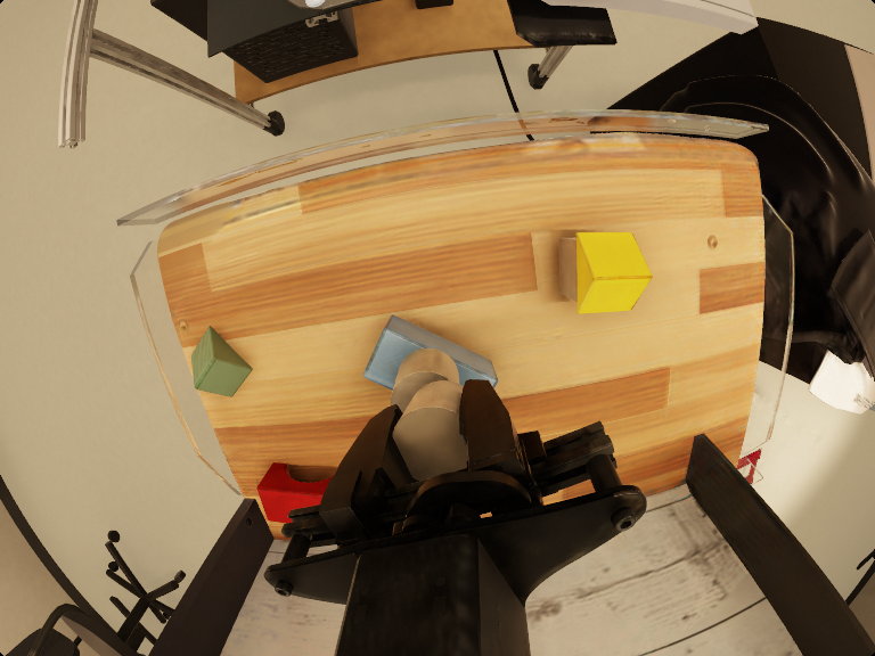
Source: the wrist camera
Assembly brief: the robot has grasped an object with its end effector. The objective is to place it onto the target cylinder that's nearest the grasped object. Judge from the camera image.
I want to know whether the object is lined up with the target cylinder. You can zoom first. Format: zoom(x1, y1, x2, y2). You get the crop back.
zoom(360, 320, 520, 480)
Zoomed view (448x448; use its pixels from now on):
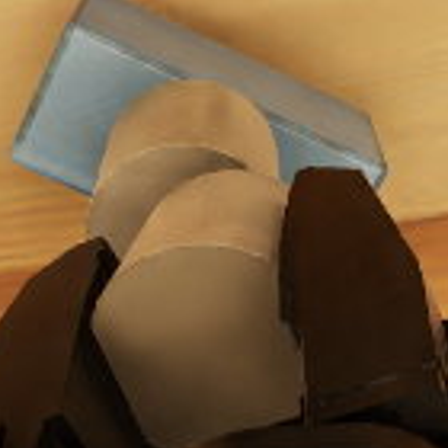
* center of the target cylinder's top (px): (184, 237)
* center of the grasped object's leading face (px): (239, 266)
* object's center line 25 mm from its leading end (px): (213, 343)
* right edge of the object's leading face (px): (341, 274)
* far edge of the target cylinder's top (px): (181, 322)
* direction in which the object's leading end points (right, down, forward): [0.14, -0.14, 0.98]
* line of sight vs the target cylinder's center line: 27.2°
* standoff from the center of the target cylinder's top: 6 mm
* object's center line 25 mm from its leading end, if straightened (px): (239, 366)
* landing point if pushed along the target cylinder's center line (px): (238, 247)

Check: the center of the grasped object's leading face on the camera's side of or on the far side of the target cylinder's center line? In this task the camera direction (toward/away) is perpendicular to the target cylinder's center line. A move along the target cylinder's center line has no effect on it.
far side

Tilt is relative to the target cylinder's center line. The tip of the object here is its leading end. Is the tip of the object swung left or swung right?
It's swung right.

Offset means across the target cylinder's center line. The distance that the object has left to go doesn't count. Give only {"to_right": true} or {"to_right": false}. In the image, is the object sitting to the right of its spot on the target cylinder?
{"to_right": true}

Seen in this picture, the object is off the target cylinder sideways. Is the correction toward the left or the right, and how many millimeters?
Toward the left, 8 mm

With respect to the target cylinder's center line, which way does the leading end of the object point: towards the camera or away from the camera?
away

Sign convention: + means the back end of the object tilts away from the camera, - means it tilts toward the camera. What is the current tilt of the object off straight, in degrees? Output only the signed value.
-6.7
